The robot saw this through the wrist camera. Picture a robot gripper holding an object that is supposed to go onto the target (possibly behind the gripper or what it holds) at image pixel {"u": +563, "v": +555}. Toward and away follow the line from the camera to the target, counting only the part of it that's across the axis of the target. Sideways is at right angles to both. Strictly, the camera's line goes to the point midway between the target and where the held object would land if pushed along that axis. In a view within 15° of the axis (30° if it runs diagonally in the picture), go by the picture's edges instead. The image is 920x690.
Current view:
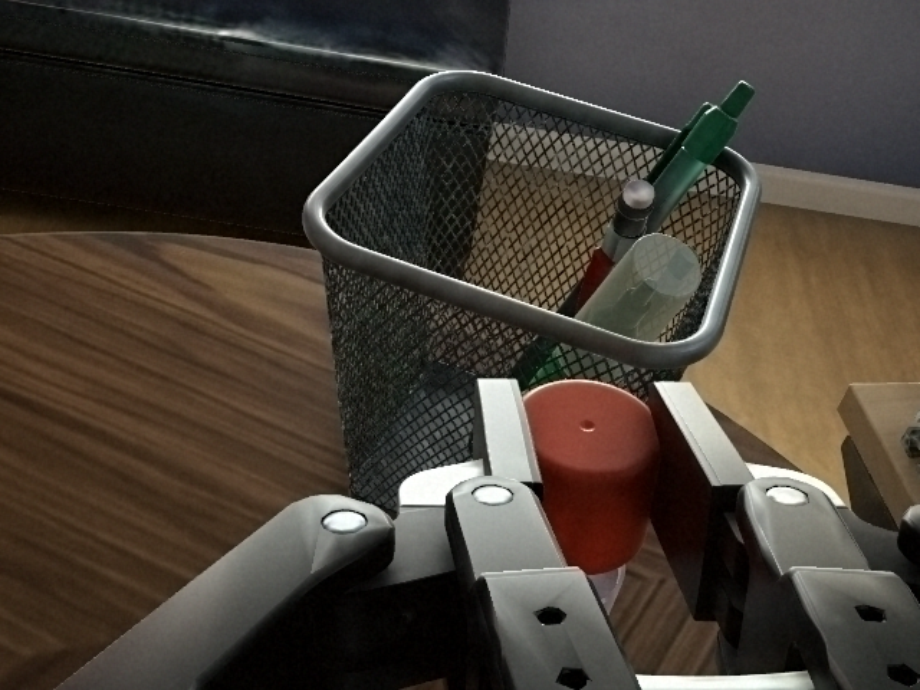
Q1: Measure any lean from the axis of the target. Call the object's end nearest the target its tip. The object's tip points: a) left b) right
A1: b

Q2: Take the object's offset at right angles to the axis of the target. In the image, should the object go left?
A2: No

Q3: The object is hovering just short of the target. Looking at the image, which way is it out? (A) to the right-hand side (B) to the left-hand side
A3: B

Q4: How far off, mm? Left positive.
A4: 0.8 mm

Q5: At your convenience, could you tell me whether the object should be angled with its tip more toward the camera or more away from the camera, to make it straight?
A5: Away
